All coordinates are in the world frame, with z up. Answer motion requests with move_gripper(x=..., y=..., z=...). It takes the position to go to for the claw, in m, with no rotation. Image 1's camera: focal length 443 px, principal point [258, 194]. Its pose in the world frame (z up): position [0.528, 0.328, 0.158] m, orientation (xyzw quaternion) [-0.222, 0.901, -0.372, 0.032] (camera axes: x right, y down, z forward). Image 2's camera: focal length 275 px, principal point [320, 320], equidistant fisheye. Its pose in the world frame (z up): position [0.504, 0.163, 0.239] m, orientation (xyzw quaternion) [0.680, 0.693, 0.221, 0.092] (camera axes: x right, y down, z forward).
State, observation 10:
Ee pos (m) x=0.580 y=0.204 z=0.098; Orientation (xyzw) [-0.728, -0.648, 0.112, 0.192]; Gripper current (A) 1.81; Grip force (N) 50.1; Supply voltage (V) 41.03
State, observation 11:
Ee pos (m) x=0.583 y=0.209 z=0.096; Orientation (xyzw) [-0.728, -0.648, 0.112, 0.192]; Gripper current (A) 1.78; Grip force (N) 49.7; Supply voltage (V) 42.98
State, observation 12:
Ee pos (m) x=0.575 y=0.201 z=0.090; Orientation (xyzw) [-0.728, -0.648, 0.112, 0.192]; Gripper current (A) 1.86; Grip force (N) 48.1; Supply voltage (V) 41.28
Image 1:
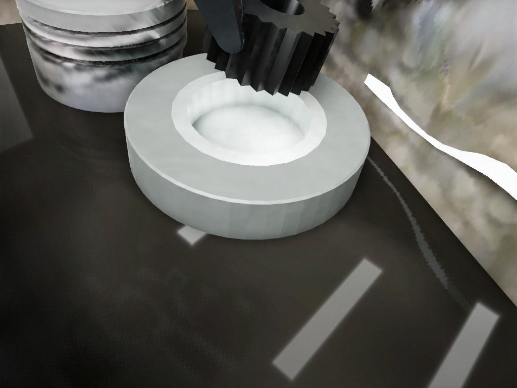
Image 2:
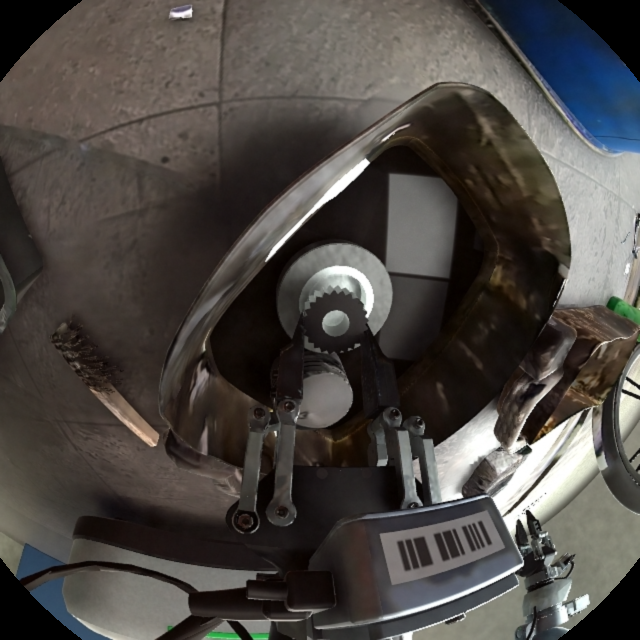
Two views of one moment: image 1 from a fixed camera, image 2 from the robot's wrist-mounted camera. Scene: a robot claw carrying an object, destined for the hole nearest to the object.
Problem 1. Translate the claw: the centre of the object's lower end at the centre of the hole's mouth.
move_gripper(x=0.573, y=0.208, z=0.074)
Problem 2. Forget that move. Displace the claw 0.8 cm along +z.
move_gripper(x=0.575, y=0.201, z=0.098)
